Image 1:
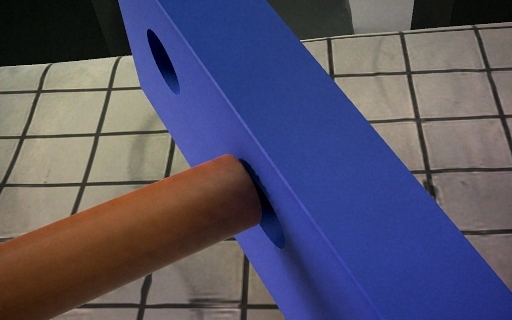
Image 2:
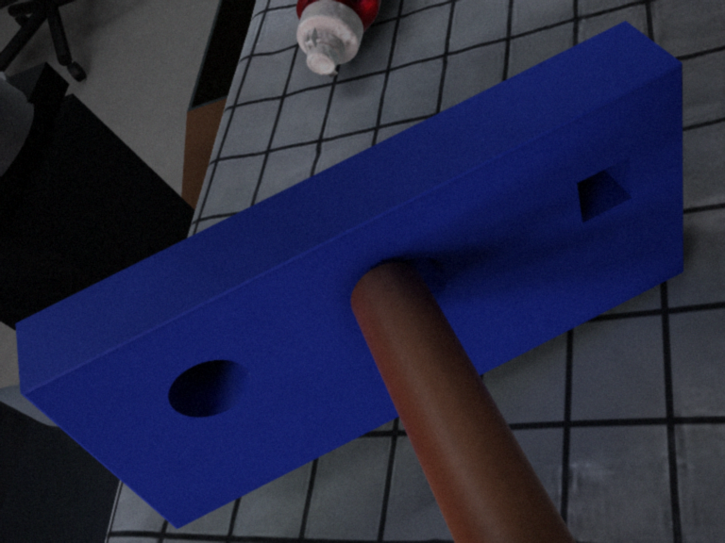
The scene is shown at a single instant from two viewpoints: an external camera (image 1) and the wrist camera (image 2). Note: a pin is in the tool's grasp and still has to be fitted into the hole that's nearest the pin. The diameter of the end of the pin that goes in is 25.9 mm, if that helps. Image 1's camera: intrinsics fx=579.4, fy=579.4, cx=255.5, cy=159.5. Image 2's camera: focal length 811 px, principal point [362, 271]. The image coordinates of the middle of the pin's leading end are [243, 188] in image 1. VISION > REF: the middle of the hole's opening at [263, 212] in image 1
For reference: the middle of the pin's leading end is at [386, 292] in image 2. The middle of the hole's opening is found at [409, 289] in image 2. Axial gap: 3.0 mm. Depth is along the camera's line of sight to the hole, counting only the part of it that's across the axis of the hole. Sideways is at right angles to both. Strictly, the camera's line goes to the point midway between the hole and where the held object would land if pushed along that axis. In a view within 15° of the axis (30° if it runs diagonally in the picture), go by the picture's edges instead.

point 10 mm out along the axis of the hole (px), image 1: [237, 225]
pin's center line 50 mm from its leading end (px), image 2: [439, 395]
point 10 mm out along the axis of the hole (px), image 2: [420, 308]
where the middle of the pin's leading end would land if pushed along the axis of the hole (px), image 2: [383, 286]
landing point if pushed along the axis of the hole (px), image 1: [251, 184]
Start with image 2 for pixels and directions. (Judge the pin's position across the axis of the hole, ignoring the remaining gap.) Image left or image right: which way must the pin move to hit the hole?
Image right
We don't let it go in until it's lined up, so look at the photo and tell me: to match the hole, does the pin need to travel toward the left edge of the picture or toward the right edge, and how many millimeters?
Toward the right edge, 7.3 mm
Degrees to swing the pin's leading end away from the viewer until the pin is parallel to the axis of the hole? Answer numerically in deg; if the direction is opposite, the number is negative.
-7
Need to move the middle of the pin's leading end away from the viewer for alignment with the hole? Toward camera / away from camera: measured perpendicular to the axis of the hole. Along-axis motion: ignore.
yes
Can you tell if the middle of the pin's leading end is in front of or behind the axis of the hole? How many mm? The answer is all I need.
in front, 7.8 mm
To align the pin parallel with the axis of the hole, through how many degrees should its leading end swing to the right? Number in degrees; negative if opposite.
-1
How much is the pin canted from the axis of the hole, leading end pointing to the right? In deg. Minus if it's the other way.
1
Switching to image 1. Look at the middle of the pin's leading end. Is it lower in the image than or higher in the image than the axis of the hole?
higher
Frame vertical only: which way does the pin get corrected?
Toward the bottom
